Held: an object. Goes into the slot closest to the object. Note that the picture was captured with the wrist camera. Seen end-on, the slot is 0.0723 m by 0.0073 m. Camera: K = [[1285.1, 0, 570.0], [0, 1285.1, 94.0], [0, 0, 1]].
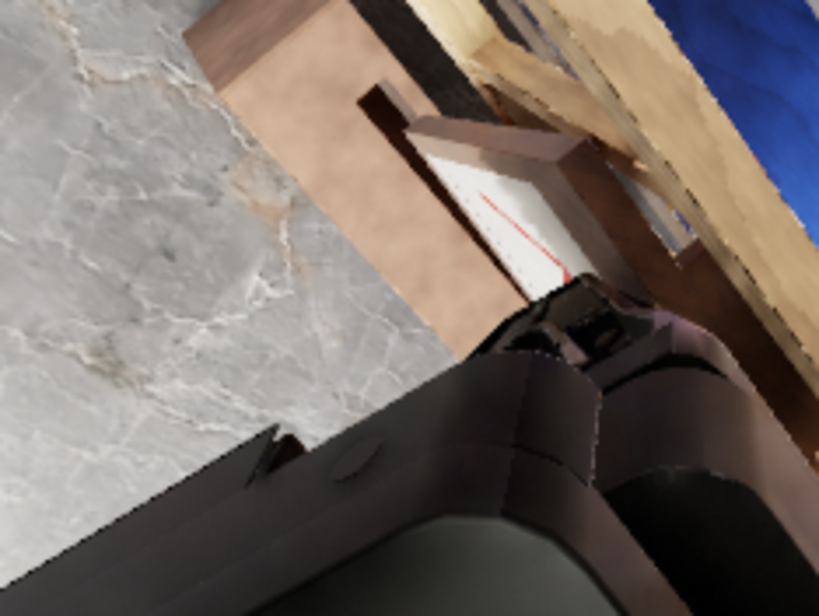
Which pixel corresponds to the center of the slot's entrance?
(483, 223)
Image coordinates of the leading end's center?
(528, 274)
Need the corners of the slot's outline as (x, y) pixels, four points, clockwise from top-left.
(354, 102), (385, 76), (597, 331), (571, 355)
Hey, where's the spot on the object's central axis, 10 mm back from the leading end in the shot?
(545, 283)
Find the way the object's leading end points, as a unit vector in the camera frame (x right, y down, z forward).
[-0.33, -0.02, 0.94]
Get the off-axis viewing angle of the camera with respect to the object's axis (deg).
20 deg
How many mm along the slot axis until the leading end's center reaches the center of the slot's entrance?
21.0 mm
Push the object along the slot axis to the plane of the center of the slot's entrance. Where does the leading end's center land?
(490, 237)
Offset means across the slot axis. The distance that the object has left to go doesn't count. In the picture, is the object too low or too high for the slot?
It's too low in the picture.
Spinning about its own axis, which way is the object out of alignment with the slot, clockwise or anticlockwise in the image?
It's out clockwise.
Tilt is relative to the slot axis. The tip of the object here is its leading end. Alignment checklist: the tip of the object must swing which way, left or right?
left
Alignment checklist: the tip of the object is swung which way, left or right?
right
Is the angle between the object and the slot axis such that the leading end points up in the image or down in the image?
down
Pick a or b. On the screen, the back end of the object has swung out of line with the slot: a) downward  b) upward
b
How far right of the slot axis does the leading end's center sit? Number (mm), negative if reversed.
1.3
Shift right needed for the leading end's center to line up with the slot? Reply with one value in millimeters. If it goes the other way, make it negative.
-1.3
